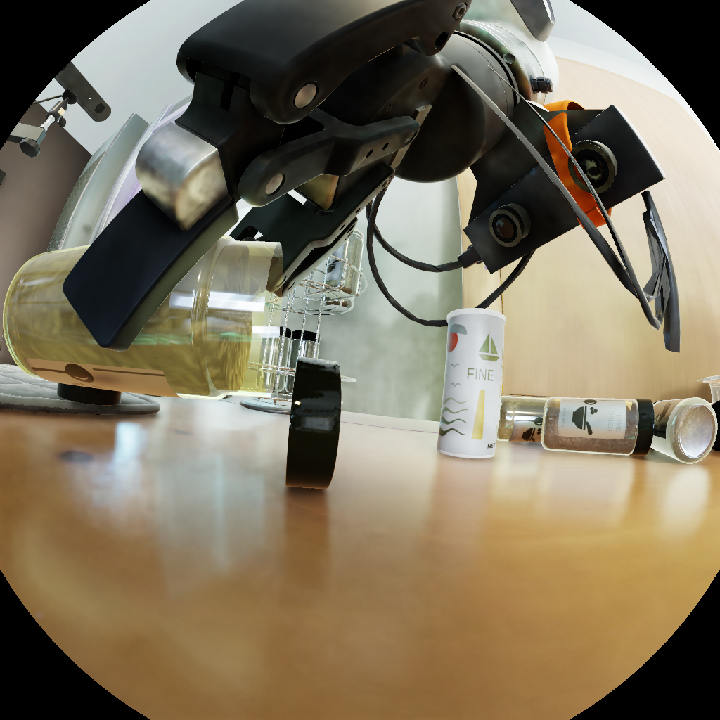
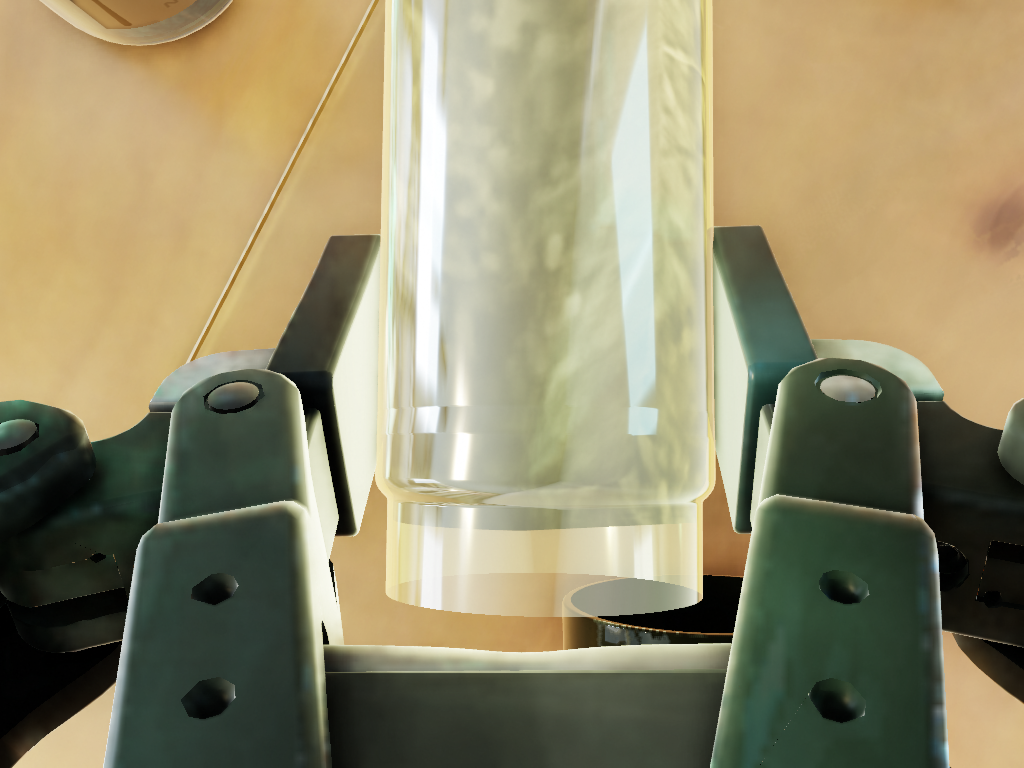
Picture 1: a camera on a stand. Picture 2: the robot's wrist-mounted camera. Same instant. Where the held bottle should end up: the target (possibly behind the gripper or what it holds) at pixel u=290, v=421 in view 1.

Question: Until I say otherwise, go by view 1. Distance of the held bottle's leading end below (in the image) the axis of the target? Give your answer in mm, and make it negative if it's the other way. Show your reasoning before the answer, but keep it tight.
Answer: Leading end at (274, 320), target at (290, 421)
Gap along the axis ≈ 7.0 mm
Pushed straight in, it lands at (300, 323)
Its miss has a component of 97.3 px up in the image
Scale that way ≈ 3.39 px/mm
Offset = 97.3 / 3.39 = 28.7 mm
=> -28.7
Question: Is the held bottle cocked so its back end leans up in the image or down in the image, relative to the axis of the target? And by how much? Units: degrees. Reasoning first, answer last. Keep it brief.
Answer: Leading end at (274, 320)
50 mm back along its center line: (115, 315)
If it were straight, that would be at (116, 303)
The difference has a component of 11.5 px down in the image
At about 3.42 px/mm, that's 11.5 / 3.42 = 3.4 mm
Its back end leans asin(3.4 / 50) = 4° that way, so its leading end points up in the image
=> 4° down
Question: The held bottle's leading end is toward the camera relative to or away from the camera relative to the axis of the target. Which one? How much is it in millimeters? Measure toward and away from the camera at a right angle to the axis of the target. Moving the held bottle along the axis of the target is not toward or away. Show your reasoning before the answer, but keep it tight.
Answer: View 1: leading end at (274, 320), target at (290, 421)
View 2: leading end at (543, 591), target at (704, 600)
Let g be the gap along the axis, d the offset away from view 1's camera, and s the offset downward in view 1
s ≈ -28.7 mm
In view 1 it looks 7.3 mm out along the axis: 1.0 g - 0.01 d = 7.3
In view 2 it looks -20.1 mm across the axis (right is positive): 0.99 d - 0.12 s = -20.1
Solving: g = 7.1 mm, d = -23.8 mm
=> 23.8 mm toward
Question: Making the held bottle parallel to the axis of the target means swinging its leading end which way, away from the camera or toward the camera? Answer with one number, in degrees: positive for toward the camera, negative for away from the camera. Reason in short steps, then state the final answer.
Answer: Leading end at (274, 320)
50 mm back along its center line: (115, 315)
If it were straight, that would be at (116, 303)
The difference has a component of 1.3 px away from the camera
At about 1.9 px/mm, that's 1.3 / 1.9 = 0.7 mm
Its back end leans asin(0.7 / 50) = 1° that way, so its leading end points toward the camera
=> -1
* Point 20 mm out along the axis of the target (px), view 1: (232, 413)
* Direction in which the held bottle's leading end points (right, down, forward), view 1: [0.98, 0.05, 0.20]
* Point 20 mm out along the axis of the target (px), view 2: (703, 470)
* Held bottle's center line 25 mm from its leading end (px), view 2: (544, 395)
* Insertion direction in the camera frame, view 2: [0.01, 1.00, -0.01]
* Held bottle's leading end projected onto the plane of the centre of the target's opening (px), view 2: (543, 646)
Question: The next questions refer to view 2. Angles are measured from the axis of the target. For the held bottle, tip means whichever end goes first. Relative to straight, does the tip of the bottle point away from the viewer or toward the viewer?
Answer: toward
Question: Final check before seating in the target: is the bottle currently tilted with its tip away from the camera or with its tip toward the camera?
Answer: It is tilted with its tip 4° toward the camera.
